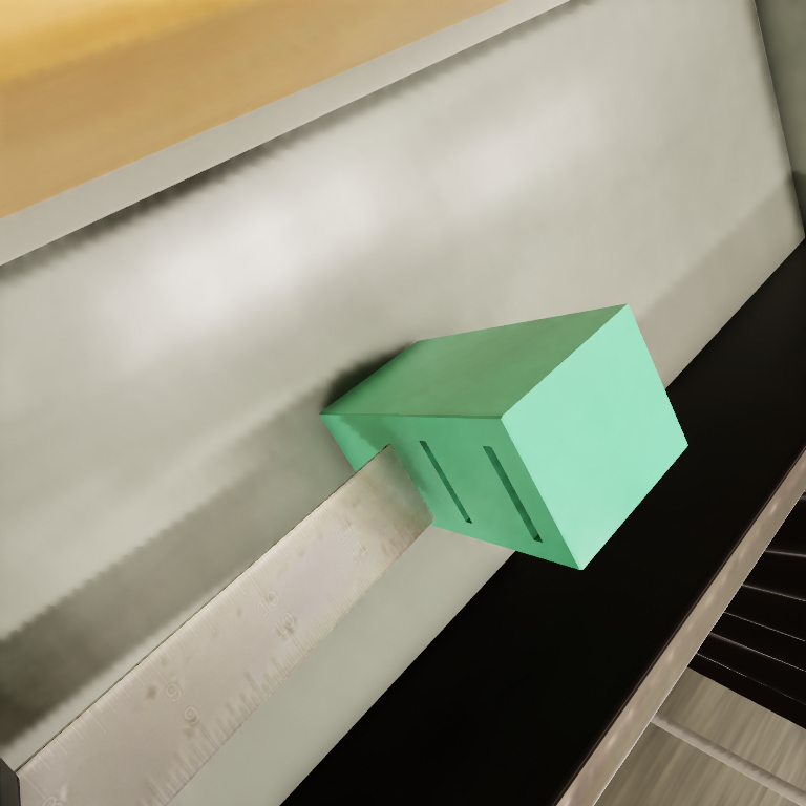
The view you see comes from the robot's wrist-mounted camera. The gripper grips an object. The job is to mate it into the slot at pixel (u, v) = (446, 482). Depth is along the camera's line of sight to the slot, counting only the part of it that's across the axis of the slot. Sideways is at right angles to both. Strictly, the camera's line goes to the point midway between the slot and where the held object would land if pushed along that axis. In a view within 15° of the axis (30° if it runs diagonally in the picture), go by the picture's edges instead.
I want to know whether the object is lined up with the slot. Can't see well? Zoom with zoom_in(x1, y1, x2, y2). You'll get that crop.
zoom_in(160, 300, 610, 750)
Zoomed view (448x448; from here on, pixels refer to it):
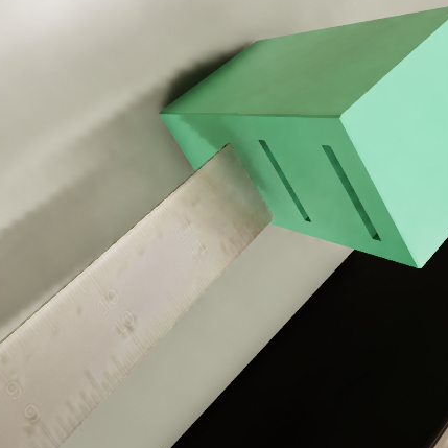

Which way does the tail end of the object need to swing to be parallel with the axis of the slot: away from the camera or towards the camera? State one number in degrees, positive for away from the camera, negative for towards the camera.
10

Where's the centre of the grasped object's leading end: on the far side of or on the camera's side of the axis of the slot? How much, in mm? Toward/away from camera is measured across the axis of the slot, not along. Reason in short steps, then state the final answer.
Leading end at (251, 180), slot at (285, 181)
Gap along the axis ≈ 4.4 mm
Pushed straight in, it lands at (262, 171)
Its miss has a component of 10.0 px away from the camera
Scale that way ≈ 1.44 px/mm
Offset = 10.0 / 1.44 = 6.9 mm
Answer: 6.9 mm to the far side

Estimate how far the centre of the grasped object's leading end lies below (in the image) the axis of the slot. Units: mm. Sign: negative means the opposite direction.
-6.4

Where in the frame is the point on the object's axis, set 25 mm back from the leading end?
(191, 238)

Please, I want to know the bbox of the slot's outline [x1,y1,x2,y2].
[257, 139, 312, 222]

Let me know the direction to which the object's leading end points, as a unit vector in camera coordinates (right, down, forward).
[0.63, -0.52, 0.58]

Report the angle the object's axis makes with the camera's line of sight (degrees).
59

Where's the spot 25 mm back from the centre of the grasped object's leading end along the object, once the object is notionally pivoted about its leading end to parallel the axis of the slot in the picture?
(184, 239)
